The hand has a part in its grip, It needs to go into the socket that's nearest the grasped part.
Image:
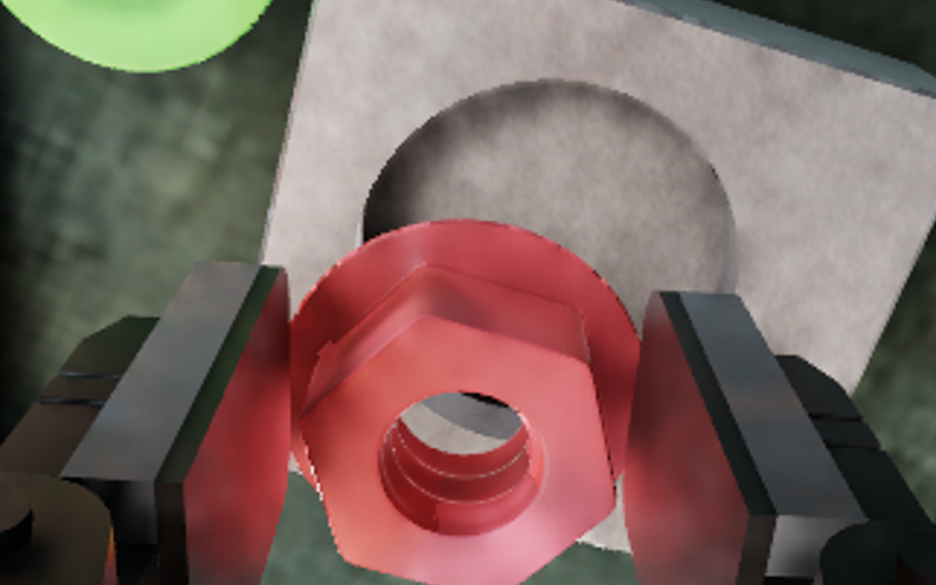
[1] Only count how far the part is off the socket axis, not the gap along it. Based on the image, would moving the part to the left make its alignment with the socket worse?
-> Yes
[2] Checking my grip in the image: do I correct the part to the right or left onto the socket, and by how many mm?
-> Right, 8.3 mm
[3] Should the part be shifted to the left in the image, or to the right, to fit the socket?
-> It should be shifted to the right.
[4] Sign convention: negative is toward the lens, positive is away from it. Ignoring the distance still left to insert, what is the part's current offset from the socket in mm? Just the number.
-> 4.7
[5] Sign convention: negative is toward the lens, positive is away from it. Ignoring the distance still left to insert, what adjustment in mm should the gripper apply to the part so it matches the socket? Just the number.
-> -4.7
